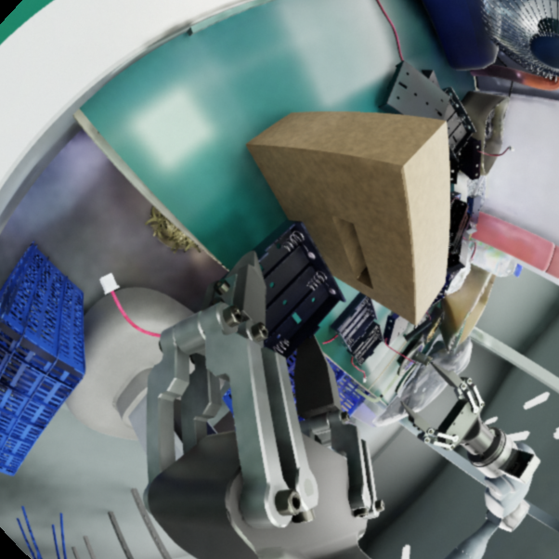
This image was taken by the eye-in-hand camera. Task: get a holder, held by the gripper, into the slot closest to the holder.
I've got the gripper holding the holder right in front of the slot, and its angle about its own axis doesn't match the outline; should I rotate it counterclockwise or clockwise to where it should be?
Rotate it 13° clockwise.
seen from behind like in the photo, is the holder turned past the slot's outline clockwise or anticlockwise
anticlockwise
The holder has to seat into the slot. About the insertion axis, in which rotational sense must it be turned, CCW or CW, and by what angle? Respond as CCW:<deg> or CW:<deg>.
CW:13
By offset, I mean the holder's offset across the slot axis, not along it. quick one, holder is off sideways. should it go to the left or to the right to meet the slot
to the right
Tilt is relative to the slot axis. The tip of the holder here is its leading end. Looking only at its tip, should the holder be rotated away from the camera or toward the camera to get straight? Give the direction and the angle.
Toward the camera, 6°
